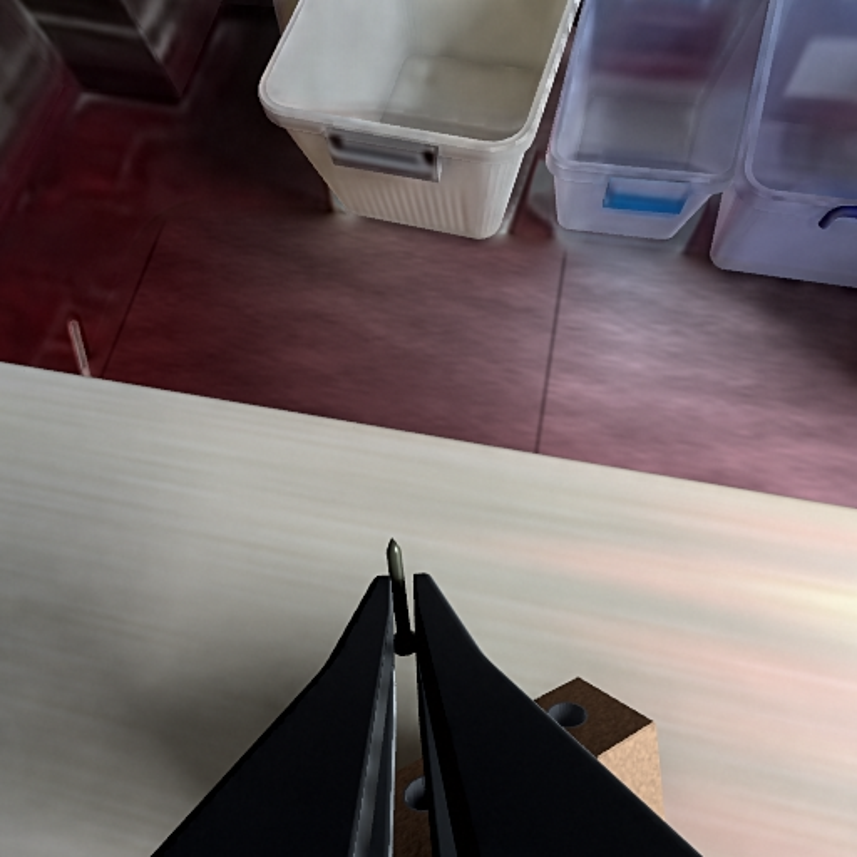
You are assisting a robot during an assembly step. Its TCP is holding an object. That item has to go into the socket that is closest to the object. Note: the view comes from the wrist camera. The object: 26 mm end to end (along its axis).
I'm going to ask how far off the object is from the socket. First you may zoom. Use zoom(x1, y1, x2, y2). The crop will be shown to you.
zoom(200, 367, 690, 857)
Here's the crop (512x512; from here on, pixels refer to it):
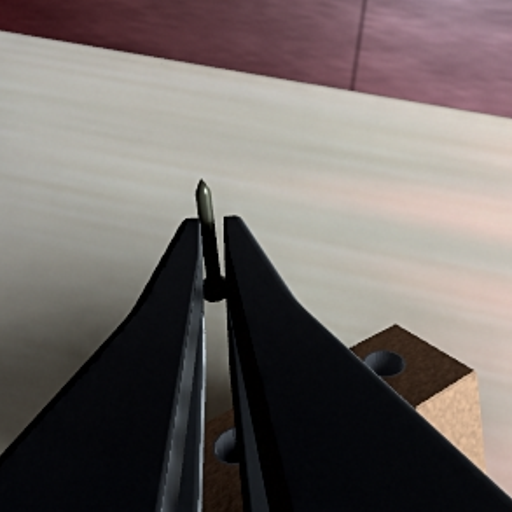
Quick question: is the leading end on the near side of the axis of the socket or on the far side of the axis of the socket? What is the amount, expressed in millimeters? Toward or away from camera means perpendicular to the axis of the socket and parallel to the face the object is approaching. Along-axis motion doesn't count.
0.0 mm
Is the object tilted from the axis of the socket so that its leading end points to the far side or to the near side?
Far side
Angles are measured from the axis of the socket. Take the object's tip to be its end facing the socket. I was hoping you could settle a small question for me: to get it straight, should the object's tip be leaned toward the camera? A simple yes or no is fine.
Yes
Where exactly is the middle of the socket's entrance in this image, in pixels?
[237, 444]
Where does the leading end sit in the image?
[215, 290]
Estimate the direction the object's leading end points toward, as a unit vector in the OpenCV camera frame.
[0.08, 0.91, 0.41]
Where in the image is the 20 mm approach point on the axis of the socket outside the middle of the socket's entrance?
[223, 350]
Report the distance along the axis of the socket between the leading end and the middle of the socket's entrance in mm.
32.2 mm
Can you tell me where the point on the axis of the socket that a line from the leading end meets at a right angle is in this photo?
[214, 290]
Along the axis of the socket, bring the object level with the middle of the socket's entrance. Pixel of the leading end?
[238, 444]
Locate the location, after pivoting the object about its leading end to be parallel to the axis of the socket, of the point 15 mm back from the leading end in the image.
[204, 214]
